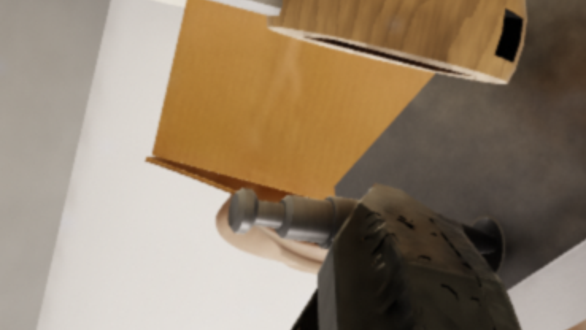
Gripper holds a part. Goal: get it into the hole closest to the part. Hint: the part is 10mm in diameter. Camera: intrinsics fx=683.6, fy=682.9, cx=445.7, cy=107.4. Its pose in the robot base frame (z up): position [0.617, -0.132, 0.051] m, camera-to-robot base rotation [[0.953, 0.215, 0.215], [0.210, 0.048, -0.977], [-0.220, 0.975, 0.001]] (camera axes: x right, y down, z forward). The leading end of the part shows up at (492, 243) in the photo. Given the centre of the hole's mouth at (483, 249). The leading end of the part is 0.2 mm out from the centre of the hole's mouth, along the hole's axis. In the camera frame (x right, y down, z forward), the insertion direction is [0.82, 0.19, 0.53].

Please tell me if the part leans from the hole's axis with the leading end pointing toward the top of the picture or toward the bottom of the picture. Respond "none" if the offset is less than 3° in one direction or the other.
none
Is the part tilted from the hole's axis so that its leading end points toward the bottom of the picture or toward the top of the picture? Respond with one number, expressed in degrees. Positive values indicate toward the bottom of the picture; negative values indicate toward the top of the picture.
1
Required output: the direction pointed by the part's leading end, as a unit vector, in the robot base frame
[0.95, -0.30, 0.02]
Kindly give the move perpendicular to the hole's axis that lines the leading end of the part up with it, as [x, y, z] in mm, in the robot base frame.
[-1.0, -2.7, 2.0]
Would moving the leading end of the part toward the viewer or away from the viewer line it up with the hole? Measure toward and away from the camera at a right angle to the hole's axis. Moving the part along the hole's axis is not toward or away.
Away
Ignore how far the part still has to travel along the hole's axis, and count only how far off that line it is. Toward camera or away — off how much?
3.3 mm toward the camera.
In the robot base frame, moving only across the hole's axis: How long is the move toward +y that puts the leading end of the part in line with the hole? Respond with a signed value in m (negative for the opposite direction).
-0.0027
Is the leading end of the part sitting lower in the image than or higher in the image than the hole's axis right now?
Higher
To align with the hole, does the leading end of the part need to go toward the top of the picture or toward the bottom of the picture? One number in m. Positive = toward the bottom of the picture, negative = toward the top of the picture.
0.0013
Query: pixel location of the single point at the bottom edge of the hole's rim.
(480, 280)
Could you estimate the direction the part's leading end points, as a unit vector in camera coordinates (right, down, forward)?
[0.84, 0.21, 0.50]
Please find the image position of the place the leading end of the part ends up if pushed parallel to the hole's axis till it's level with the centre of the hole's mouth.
(493, 244)
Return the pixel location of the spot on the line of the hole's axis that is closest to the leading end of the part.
(482, 248)
